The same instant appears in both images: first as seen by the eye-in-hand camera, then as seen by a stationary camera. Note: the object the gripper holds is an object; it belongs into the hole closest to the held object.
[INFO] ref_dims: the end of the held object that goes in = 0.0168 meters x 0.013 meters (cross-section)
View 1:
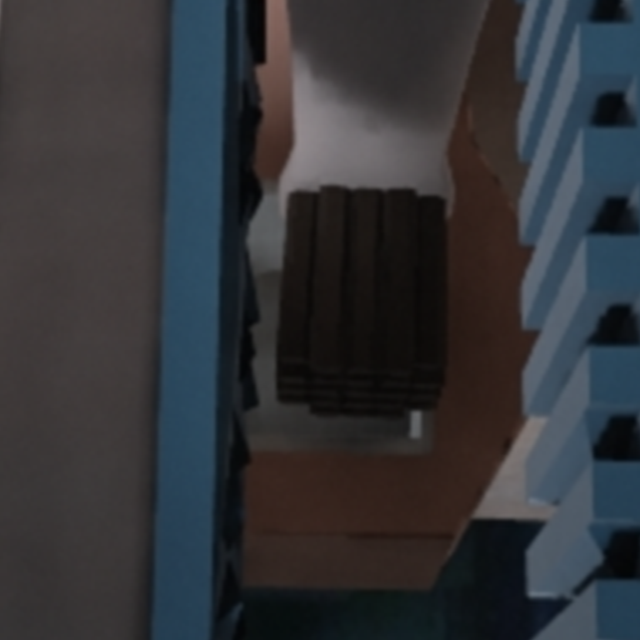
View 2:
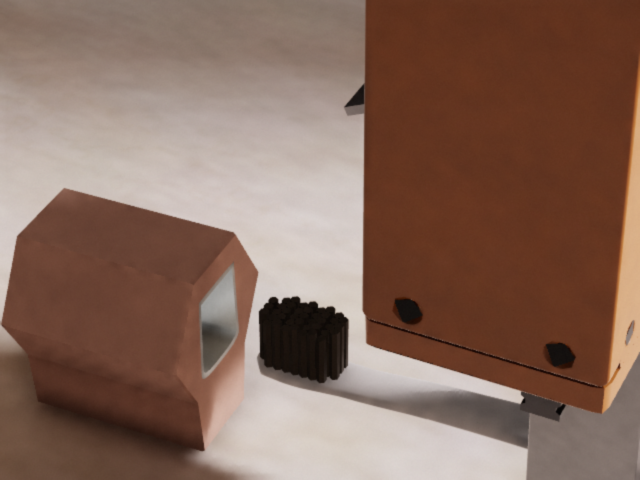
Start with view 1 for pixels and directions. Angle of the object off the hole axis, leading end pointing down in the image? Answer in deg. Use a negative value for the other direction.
0
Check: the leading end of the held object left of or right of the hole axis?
right
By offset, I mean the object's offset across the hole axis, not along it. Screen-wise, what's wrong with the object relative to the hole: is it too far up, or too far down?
It's too far down on the screen.
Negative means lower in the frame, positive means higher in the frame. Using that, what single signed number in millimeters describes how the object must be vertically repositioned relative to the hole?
+2.9 mm
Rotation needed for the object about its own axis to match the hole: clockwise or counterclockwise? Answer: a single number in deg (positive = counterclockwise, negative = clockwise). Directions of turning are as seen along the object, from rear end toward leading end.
1
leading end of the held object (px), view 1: [359, 316]
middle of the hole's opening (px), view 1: [327, 312]
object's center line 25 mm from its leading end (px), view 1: [367, 236]
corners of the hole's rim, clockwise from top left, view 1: [230, 191], [428, 194], [428, 438], [222, 435]
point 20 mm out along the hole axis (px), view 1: [327, 256]
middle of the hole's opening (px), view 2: [218, 321]
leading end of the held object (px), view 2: [260, 331]
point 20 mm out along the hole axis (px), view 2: [296, 343]
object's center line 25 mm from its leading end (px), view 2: [360, 360]
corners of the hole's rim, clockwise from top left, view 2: [233, 266], [237, 335], [204, 377], [199, 307]
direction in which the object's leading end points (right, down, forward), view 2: [-0.90, -0.25, 0.35]
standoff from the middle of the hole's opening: 12.0 mm
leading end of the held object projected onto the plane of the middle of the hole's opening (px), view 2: [213, 318]
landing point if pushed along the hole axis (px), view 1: [357, 346]
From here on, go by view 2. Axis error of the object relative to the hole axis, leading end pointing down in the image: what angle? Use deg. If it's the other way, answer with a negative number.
-1
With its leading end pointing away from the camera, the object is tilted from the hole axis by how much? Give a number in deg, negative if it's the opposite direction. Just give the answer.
0
